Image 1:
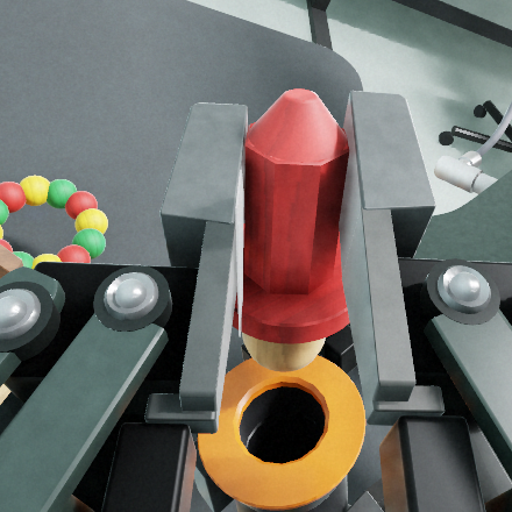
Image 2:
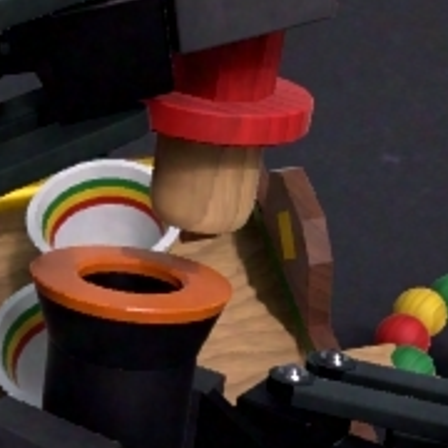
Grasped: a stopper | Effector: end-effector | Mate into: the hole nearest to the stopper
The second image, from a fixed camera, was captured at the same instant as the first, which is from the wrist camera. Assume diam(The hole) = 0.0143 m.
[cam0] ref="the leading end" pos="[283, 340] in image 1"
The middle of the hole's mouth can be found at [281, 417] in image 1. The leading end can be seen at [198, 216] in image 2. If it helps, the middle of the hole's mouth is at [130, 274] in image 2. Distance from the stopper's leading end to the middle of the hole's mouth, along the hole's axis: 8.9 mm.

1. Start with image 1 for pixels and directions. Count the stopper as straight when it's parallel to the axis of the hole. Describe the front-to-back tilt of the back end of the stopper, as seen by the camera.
Leaning toward the camera
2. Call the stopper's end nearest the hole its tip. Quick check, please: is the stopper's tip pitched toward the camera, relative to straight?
No
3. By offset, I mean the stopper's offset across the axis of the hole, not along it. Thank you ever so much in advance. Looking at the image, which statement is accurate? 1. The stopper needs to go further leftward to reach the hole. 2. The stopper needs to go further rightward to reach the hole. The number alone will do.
1
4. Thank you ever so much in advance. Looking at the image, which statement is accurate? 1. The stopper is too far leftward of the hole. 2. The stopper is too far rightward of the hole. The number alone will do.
2
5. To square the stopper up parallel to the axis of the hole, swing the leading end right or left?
Right
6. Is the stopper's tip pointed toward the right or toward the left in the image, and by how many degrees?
Toward the left, 7°
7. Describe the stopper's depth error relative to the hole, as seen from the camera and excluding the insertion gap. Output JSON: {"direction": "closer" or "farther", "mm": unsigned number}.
{"direction": "farther", "mm": 7.9}
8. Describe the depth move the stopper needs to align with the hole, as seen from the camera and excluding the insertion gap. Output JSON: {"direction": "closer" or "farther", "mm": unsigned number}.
{"direction": "closer", "mm": 7.9}
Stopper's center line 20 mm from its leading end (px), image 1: [289, 252]
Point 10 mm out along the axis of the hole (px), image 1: [275, 378]
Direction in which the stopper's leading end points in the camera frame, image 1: [-0.07, 0.84, 0.54]
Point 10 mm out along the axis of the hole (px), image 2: [139, 204]
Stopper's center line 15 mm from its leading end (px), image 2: [214, 109]
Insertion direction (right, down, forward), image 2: [-0.08, 0.95, 0.30]
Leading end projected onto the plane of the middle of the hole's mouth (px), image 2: [189, 278]
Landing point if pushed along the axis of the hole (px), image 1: [287, 375]
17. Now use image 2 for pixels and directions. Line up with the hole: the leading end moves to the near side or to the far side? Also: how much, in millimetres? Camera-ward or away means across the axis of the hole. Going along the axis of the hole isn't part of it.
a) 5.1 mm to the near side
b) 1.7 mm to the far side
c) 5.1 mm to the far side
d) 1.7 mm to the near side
d
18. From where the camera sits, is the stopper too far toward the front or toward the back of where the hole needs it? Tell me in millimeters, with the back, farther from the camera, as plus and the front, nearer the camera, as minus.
+1.7 mm
